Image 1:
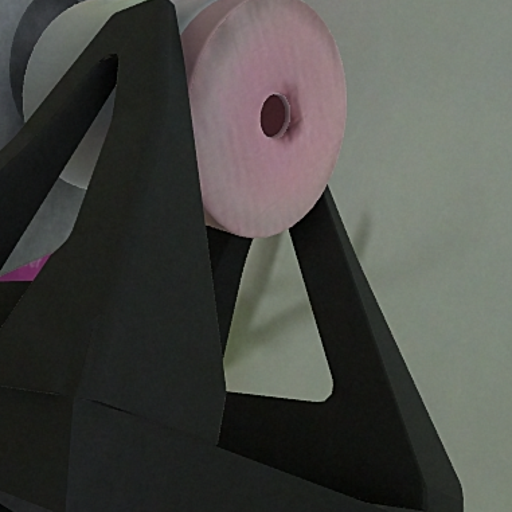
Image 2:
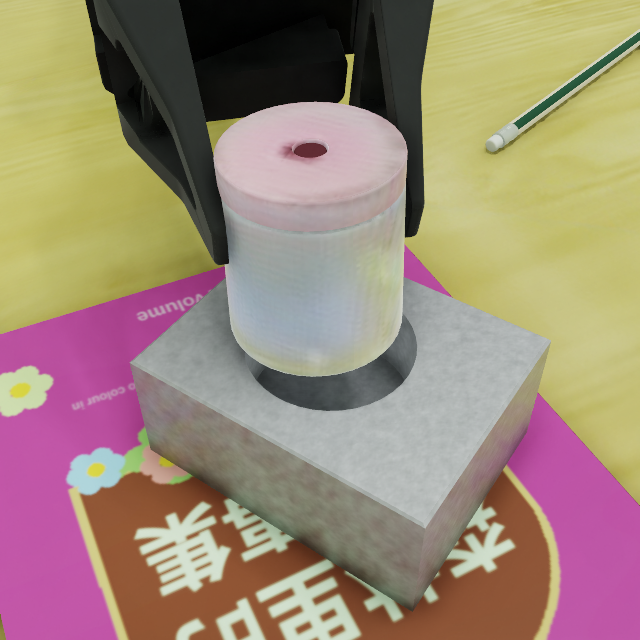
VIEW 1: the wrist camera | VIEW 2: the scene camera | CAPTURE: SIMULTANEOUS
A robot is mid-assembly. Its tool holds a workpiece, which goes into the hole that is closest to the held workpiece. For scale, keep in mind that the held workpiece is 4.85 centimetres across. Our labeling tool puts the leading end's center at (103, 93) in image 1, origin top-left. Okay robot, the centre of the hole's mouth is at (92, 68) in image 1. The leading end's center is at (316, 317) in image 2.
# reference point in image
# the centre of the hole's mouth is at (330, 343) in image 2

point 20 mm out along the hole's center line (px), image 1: (142, 69)
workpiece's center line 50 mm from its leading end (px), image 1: (254, 113)
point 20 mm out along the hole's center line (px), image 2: (330, 292)
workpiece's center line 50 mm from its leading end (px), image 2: (310, 166)
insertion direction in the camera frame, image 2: [0.01, 0.71, 0.71]
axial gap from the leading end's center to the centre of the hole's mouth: 5.4 mm
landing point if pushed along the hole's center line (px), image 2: (316, 331)
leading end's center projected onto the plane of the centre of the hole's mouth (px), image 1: (90, 92)

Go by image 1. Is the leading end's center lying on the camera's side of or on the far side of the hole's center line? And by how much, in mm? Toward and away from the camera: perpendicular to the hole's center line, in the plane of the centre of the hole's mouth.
camera's side, 0.3 mm

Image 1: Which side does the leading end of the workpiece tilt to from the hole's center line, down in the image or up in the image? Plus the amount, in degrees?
up, 3 degrees

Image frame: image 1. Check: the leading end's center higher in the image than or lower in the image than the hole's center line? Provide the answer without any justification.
lower

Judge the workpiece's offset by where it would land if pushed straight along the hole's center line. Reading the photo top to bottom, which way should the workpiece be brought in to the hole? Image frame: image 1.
Toward the top
